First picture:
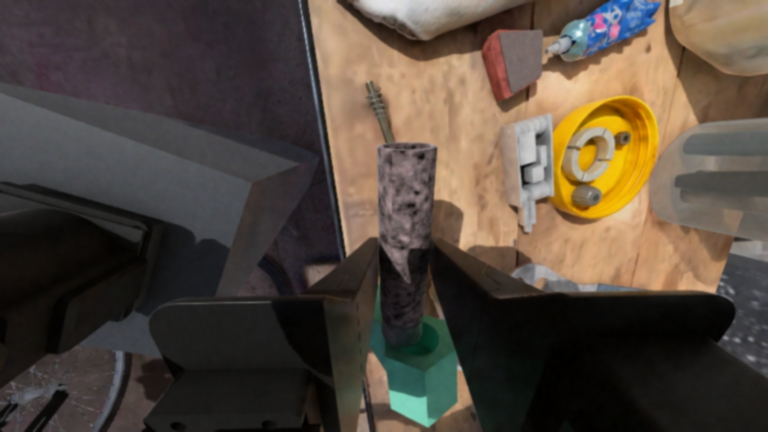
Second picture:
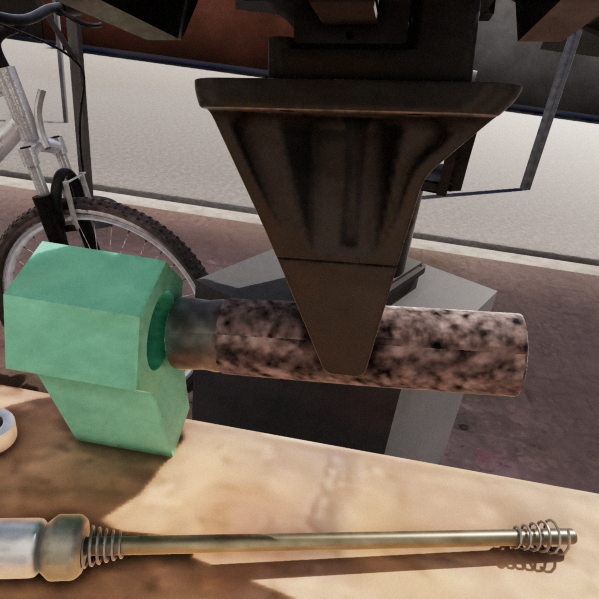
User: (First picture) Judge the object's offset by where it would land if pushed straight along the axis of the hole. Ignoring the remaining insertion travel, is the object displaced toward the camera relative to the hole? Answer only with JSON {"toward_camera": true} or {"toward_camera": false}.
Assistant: {"toward_camera": false}

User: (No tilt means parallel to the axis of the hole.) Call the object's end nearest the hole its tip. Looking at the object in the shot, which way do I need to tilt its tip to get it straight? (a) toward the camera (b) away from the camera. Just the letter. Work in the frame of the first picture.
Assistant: a

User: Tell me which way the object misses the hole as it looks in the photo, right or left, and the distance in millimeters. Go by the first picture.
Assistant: Left, 8 millimeters

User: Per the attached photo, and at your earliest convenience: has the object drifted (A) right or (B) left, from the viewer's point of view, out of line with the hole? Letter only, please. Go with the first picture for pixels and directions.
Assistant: B

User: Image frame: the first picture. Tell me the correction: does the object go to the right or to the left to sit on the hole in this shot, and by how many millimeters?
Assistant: To the right, 8 millimeters

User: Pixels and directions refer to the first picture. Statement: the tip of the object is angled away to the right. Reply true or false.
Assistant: false

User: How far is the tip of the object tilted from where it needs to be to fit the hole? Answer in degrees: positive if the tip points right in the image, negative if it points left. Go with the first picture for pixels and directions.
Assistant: -5°

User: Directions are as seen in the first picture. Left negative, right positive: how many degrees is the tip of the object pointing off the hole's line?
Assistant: -5°
